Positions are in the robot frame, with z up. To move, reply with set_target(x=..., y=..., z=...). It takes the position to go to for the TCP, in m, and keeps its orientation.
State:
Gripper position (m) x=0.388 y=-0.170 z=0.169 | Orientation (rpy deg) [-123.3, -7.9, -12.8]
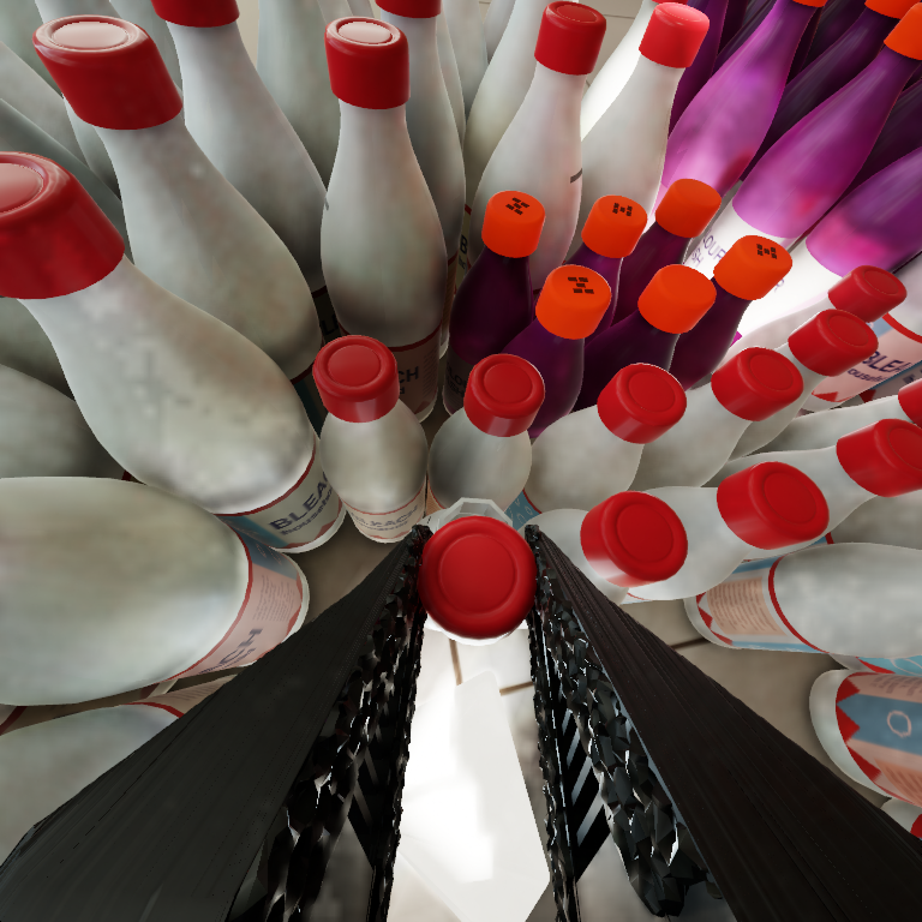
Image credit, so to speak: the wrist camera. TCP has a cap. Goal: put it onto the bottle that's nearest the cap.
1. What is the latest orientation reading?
[-123.3, -7.9, -12.8]
